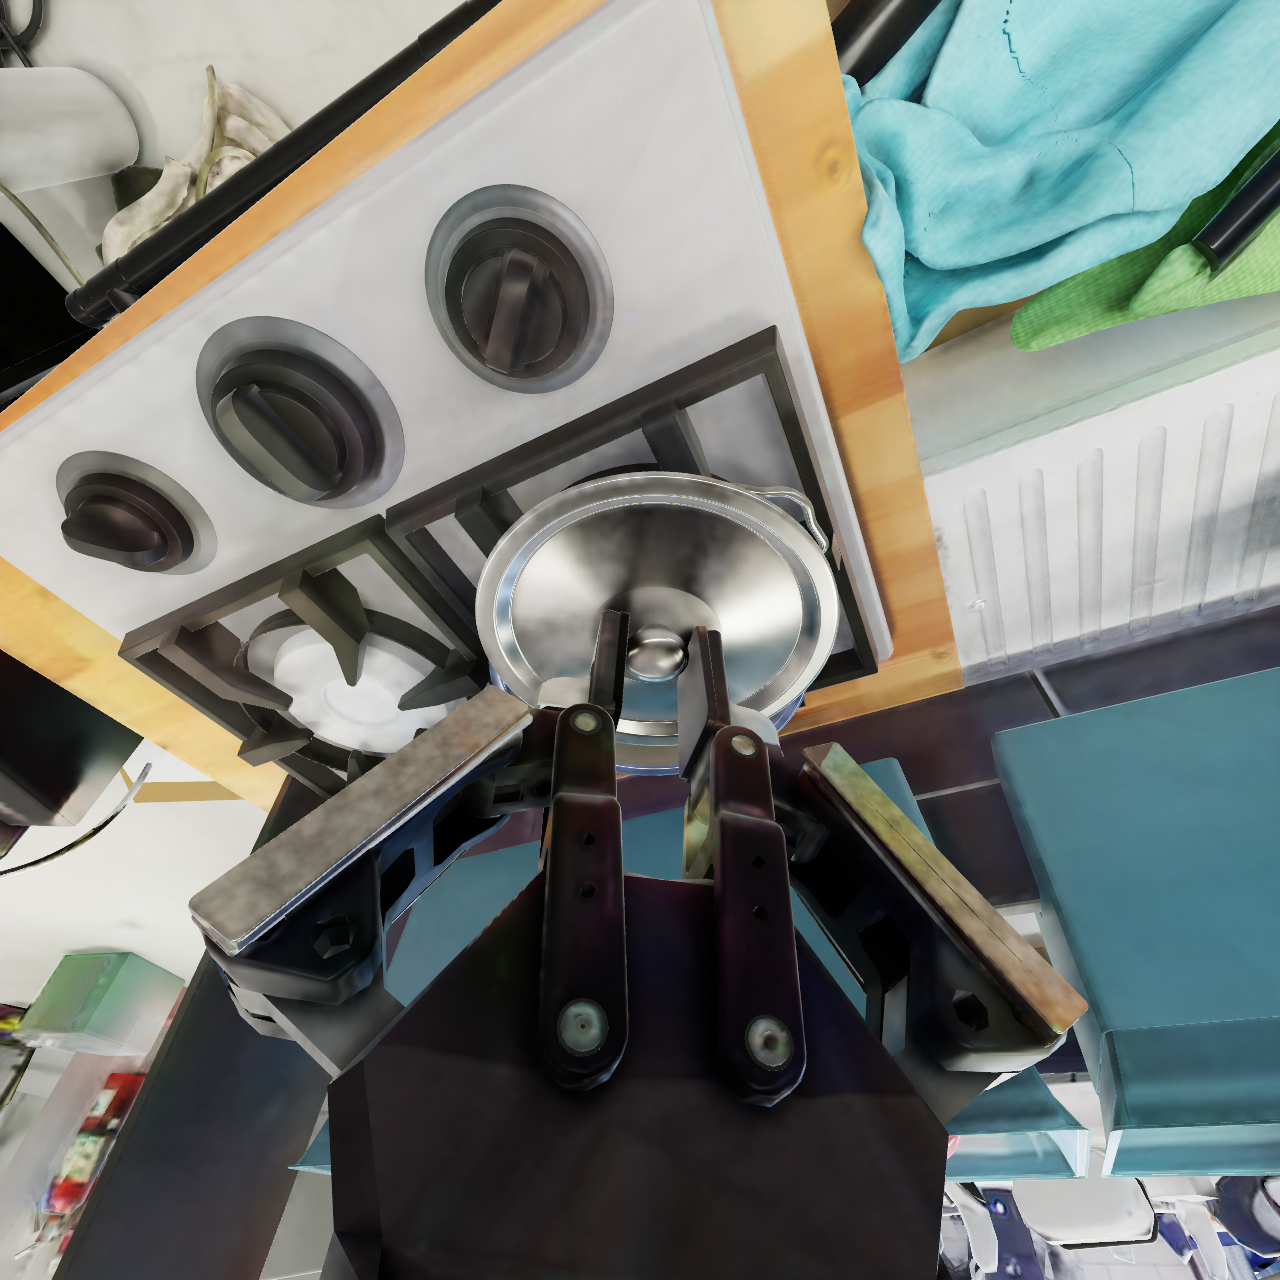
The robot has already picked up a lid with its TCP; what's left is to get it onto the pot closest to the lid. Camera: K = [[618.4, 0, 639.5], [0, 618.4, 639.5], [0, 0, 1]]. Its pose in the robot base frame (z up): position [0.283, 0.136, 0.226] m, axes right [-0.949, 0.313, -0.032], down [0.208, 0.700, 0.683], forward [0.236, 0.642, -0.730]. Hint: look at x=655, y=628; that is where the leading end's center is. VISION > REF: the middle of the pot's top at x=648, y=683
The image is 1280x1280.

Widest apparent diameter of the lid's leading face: 310 px
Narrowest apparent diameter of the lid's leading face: 232 px
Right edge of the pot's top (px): x=809, y=687
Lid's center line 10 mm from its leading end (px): x=655, y=652
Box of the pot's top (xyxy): [489, 551, 811, 776]
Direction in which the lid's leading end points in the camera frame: [0.03, -0.69, 0.73]
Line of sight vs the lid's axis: 42°

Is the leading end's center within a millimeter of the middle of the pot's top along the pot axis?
Yes
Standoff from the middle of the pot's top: 0.8 mm
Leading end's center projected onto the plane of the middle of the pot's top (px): x=655, y=626

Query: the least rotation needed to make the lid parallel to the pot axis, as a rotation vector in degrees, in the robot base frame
[0, 0, 0]

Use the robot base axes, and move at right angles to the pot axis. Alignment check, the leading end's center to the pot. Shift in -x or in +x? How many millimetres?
9.2 mm +x

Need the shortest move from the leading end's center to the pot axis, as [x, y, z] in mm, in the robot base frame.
[9.2, 22.1, 0.0]

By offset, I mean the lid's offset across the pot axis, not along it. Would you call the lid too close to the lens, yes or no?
Yes

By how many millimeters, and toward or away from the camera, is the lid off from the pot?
23.9 mm toward the camera.

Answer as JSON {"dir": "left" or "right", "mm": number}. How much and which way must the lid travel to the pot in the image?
{"dir": "left", "mm": 1.7}

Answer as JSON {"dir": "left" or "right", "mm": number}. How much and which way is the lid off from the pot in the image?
{"dir": "right", "mm": 1.7}

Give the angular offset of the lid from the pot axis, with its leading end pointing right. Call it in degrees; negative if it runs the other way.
0

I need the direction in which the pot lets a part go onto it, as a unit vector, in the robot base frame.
[0.00, 0.00, -1.00]
